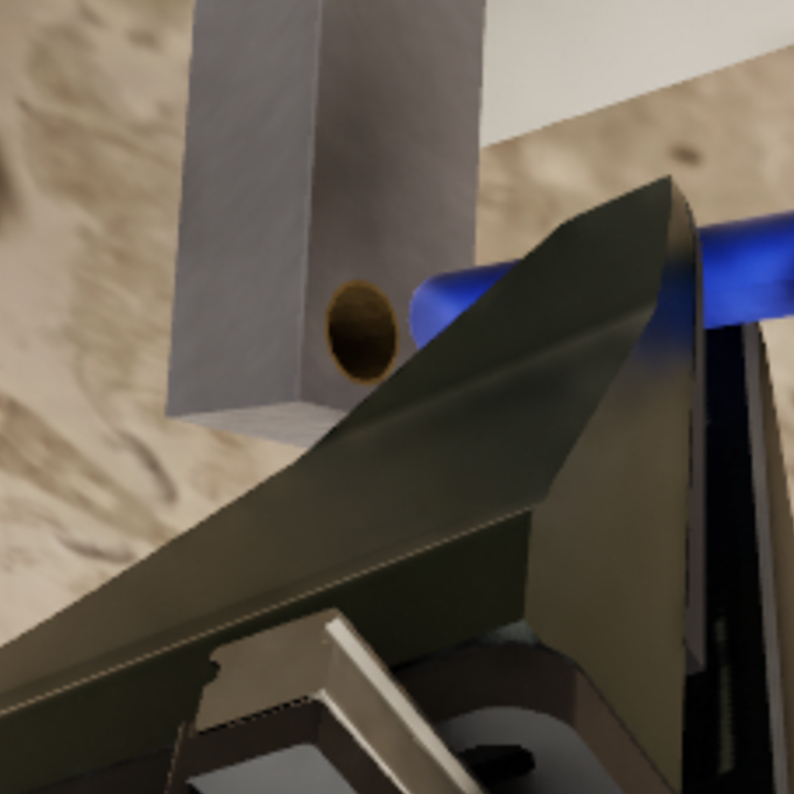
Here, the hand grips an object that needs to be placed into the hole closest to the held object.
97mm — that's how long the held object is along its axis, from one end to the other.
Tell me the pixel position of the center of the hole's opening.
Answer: [362, 332]

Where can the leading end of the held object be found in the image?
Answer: [426, 322]

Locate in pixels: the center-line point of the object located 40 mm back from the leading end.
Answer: [741, 265]

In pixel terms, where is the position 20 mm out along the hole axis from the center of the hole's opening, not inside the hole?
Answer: [499, 312]

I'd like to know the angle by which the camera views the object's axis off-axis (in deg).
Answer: 50°

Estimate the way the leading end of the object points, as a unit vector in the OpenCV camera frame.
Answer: [-0.72, 0.11, 0.69]

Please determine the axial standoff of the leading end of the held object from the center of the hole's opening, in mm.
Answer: 12 mm

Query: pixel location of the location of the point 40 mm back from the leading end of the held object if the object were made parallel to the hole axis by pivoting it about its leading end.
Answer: [743, 275]

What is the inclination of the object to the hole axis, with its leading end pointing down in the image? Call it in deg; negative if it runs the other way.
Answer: 1

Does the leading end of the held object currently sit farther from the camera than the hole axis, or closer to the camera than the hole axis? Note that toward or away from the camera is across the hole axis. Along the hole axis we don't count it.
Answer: Closer

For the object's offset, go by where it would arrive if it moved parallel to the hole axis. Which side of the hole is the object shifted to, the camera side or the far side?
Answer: The camera side, 3 mm.

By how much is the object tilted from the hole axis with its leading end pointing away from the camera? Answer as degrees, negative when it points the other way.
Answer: 0

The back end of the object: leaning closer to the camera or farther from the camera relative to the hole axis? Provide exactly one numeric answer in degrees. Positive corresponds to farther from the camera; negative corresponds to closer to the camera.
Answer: 0
